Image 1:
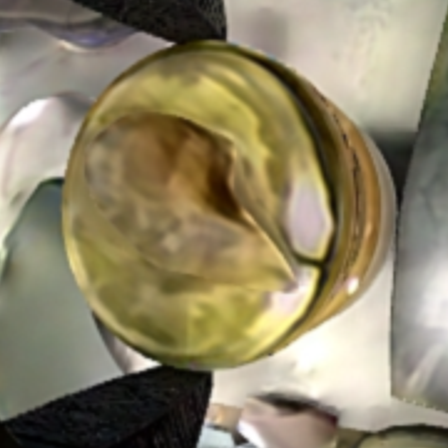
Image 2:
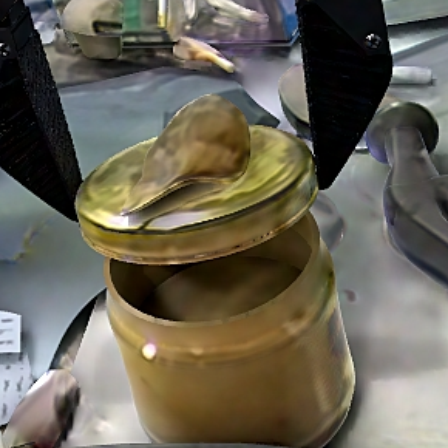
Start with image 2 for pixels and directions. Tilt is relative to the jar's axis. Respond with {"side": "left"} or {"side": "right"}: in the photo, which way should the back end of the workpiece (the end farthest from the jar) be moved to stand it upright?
{"side": "left"}

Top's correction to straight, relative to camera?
9° toward the camera.

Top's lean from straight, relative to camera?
9° away from the camera.
